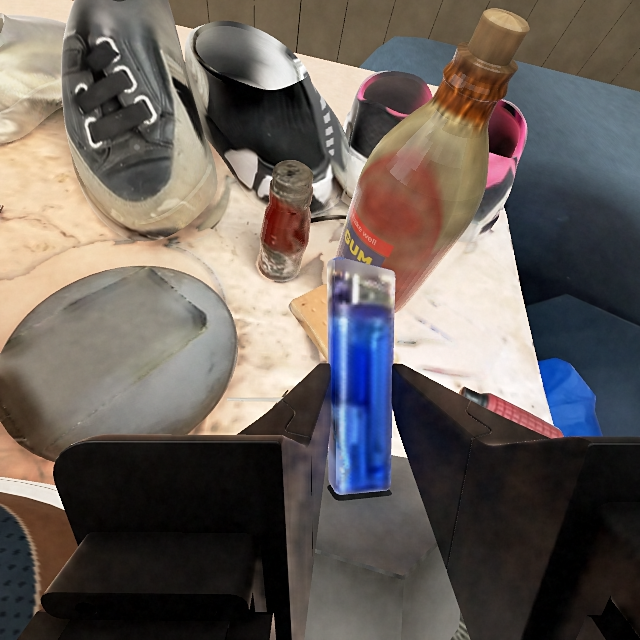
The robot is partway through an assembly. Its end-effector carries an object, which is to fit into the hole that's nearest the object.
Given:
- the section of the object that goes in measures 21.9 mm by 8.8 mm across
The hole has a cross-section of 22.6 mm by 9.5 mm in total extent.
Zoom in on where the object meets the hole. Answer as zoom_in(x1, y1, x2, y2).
zoom_in(220, 240, 530, 550)
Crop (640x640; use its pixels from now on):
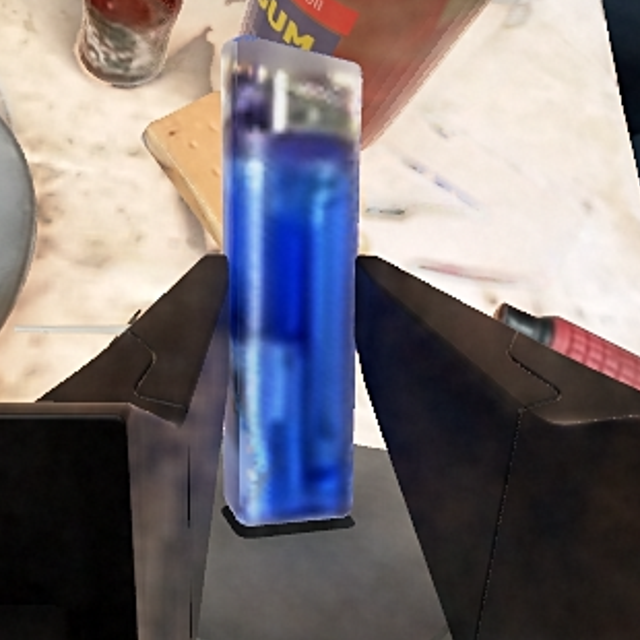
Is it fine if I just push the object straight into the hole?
Not yet. Roll the object 2° anticlockwise, as seen from its tail end. Then guide it straight in.
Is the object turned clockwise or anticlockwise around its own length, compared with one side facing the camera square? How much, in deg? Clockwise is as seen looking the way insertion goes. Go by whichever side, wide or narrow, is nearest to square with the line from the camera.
16° anticlockwise
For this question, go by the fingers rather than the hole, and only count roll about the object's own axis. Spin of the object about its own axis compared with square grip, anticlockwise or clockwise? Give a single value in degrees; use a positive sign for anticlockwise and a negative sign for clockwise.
9
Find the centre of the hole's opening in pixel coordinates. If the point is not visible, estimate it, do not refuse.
x=287, y=516
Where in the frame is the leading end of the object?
x=287, y=511
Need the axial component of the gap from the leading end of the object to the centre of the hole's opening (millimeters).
1
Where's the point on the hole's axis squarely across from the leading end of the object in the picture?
x=287, y=509
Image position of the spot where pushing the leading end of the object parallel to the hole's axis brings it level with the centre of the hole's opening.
x=287, y=518
